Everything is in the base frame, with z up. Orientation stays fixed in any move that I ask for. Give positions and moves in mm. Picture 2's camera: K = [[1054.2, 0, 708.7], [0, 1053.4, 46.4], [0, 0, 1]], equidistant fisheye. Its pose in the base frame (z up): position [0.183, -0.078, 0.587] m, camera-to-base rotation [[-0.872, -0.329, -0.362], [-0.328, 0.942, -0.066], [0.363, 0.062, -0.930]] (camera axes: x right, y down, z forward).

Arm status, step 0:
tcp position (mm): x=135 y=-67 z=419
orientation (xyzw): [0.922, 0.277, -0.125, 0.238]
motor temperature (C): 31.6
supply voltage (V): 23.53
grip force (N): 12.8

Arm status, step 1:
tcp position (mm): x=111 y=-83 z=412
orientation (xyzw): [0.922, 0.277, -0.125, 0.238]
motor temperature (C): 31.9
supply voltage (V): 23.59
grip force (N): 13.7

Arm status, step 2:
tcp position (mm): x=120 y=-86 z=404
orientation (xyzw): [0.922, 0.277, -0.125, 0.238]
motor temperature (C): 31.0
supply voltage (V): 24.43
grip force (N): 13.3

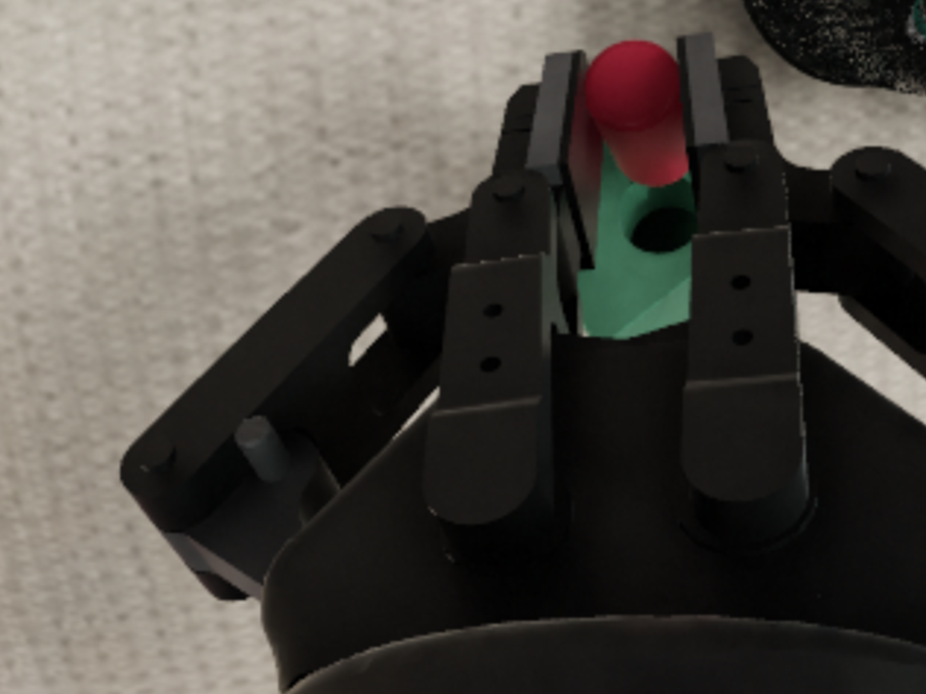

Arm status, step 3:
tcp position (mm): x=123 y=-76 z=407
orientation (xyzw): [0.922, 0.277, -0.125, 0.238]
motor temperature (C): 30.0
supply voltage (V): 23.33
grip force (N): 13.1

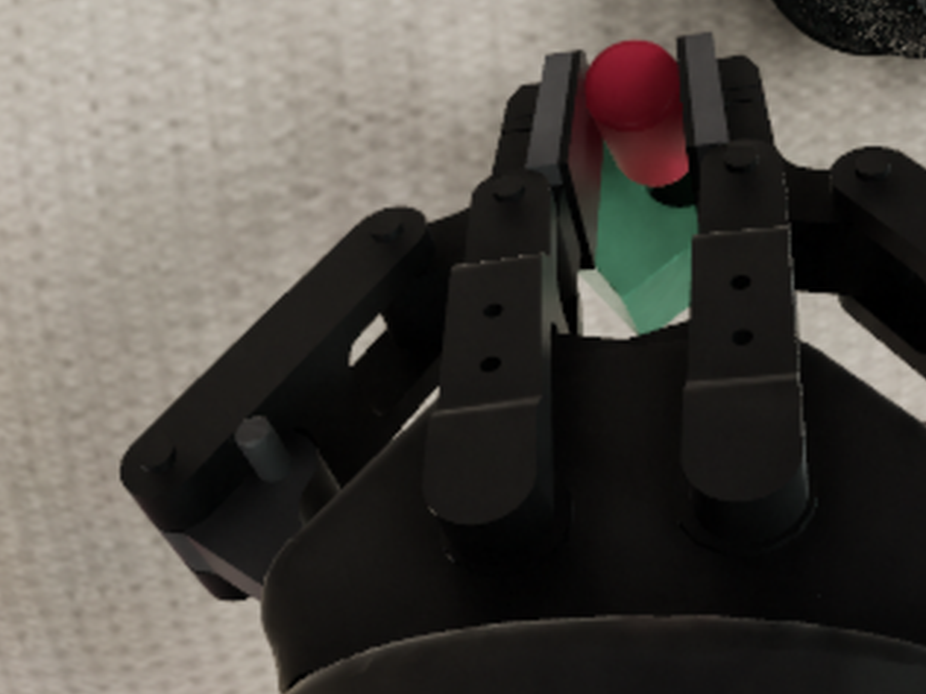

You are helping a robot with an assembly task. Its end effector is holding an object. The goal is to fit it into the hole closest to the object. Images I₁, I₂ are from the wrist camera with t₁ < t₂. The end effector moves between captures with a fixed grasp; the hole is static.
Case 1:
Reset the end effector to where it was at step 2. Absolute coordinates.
x=120 y=-86 z=404

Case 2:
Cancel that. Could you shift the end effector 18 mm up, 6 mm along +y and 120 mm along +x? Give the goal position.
x=243 y=-70 z=425

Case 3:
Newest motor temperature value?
30.0 C
